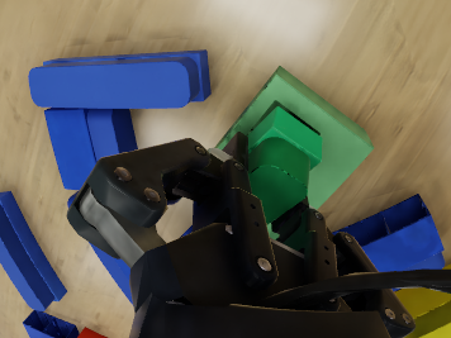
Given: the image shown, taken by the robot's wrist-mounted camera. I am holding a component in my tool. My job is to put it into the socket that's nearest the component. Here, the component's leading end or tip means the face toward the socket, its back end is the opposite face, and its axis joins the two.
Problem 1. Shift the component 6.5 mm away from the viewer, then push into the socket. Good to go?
Not yet. Tilt the component's back end 17.7 degrees toward the viewer, pivoting on its leading end. Twist it 2.2 degrees anticlockwise, as seen from its back end. Then make that move, and guide it straight in.
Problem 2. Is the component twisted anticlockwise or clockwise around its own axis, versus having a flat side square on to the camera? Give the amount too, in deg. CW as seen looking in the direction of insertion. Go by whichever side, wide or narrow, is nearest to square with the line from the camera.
Clockwise, 26.6 degrees
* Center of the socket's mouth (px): [264, 157]
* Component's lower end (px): [265, 155]
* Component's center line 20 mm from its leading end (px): [258, 179]
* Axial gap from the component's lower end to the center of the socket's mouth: 11.7 mm
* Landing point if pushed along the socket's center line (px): [267, 147]
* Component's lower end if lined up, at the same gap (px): [262, 165]
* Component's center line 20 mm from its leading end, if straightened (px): [261, 170]
